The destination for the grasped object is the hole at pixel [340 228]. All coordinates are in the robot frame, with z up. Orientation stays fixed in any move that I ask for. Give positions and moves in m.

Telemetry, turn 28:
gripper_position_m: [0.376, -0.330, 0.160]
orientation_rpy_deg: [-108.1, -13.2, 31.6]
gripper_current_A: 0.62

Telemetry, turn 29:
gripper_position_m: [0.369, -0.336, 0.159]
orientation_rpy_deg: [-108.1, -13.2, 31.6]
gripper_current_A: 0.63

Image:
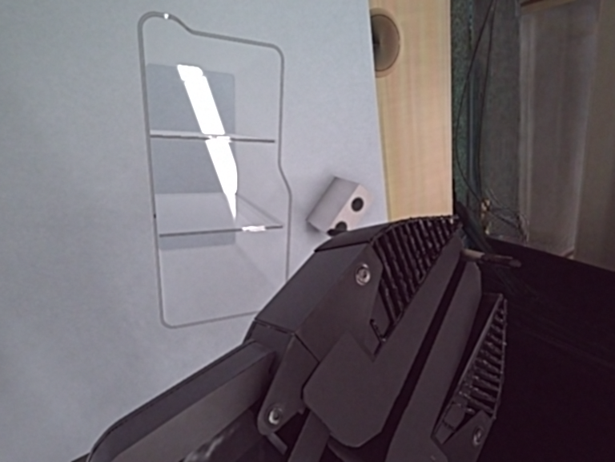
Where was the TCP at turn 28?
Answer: [0.376, -0.330, 0.160]
